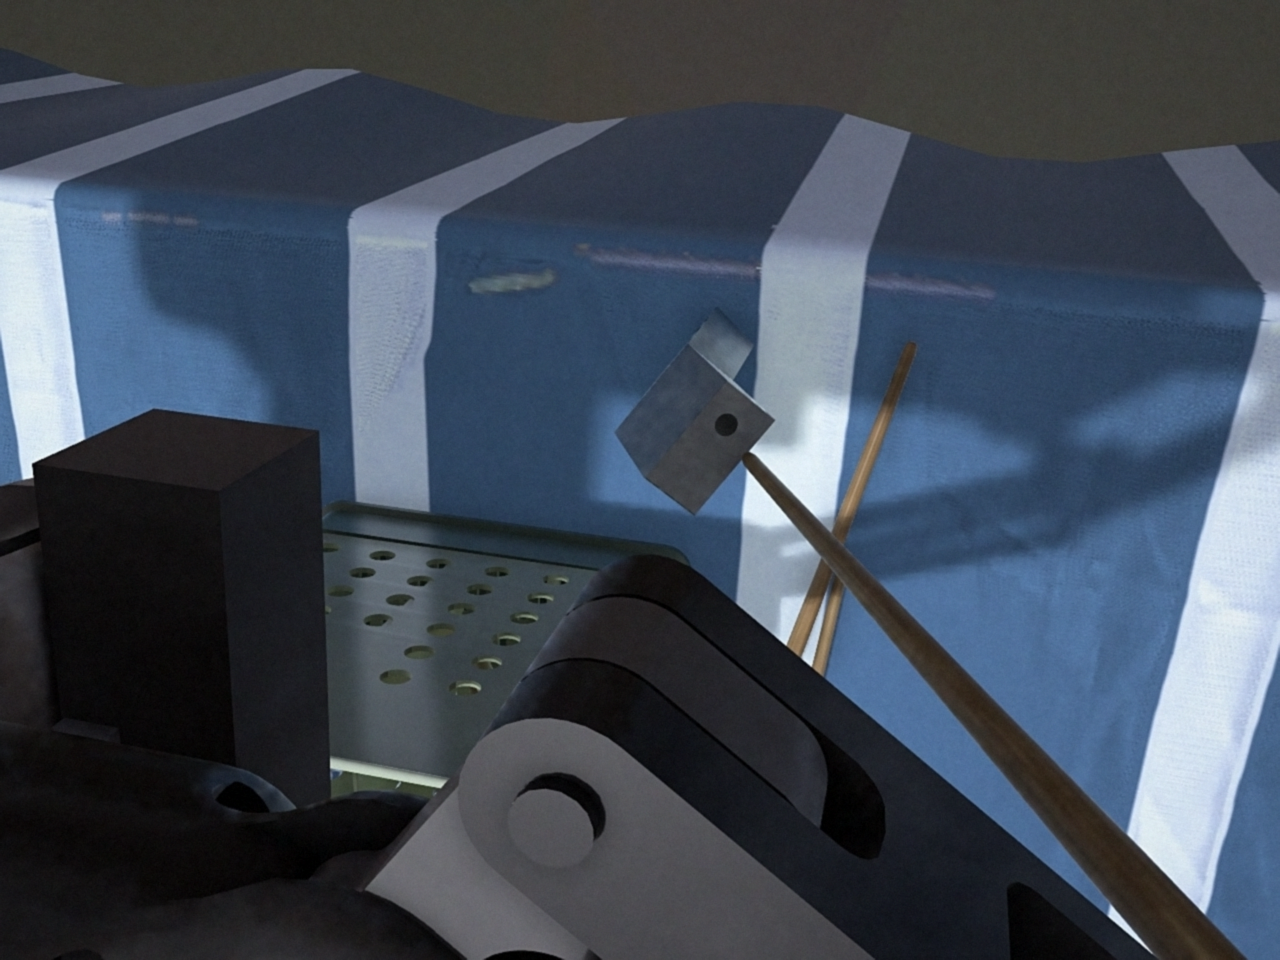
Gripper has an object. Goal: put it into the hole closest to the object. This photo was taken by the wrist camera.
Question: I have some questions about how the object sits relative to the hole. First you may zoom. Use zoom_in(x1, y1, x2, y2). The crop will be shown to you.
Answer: zoom_in(700, 380, 820, 500)
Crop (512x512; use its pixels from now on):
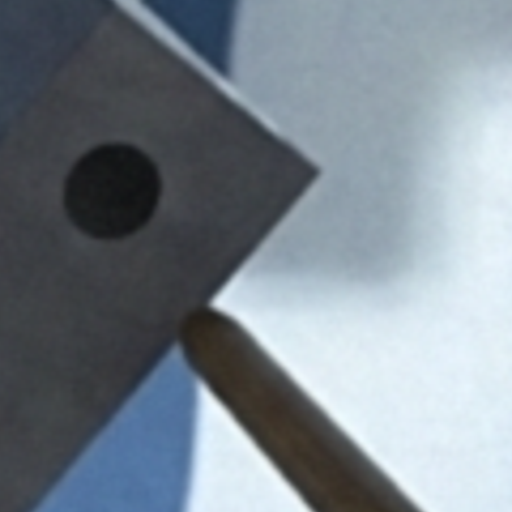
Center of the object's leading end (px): [199, 327]
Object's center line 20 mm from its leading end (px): [307, 447]
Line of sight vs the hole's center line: 24 degrees
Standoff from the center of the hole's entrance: 1 mm
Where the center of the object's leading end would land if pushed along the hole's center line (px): [191, 319]
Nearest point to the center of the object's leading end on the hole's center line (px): [119, 199]
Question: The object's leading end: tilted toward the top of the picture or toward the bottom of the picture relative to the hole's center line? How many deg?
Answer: 0 degrees
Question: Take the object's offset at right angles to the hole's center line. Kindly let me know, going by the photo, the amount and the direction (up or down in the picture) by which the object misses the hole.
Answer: Down, 8 mm
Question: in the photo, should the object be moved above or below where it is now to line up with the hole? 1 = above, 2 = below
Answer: 1
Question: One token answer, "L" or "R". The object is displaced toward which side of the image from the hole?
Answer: R
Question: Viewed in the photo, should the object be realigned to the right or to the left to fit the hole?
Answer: Left
